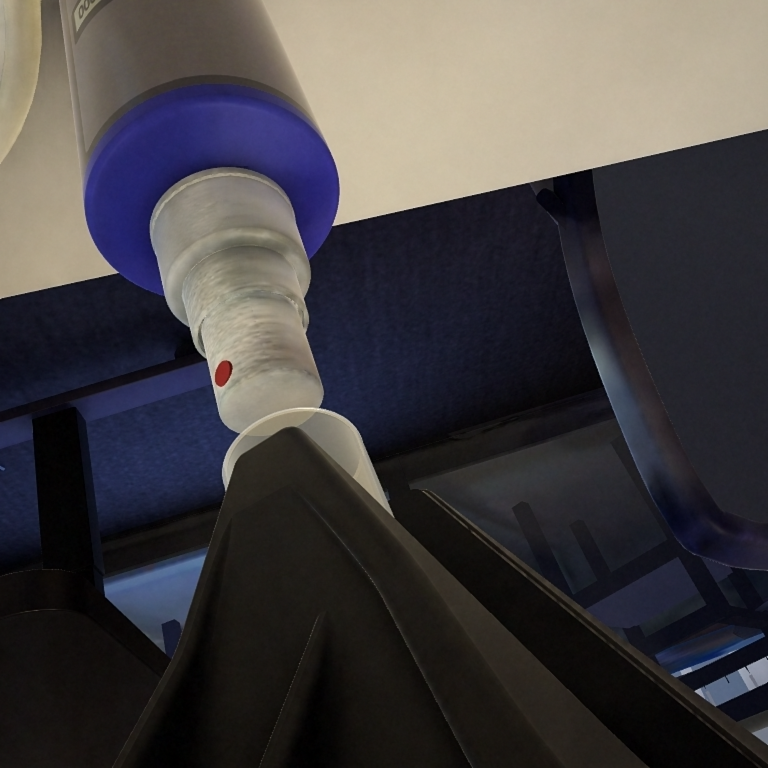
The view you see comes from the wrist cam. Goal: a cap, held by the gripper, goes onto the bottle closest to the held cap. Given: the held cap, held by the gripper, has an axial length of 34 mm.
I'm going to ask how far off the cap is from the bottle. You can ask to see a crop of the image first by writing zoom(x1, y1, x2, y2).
zoom(200, 260, 470, 530)
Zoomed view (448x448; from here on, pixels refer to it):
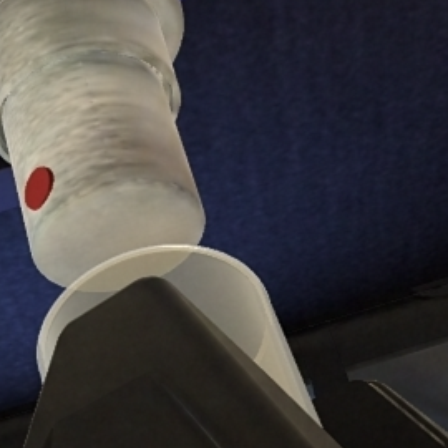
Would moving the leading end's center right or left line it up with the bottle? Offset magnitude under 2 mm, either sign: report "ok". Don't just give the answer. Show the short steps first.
Leading end at [157, 339], bottle at [121, 243]
Gap along the axis ≈ 11.5 mm
Pushed straight on, it lands at [129, 243]
Its miss has a component of 7.5 px right
Scale that way ≈ 10.26 px/mm
Offset = 7.5 / 10.26 = 0.7 mm
=> ok
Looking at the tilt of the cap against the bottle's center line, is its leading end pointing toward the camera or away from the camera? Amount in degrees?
Away, 17°
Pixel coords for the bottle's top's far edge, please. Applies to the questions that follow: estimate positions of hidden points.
[135, 290]
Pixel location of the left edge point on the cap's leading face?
[40, 375]
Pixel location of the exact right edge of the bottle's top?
[207, 219]
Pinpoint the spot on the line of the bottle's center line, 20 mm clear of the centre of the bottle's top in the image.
[172, 418]
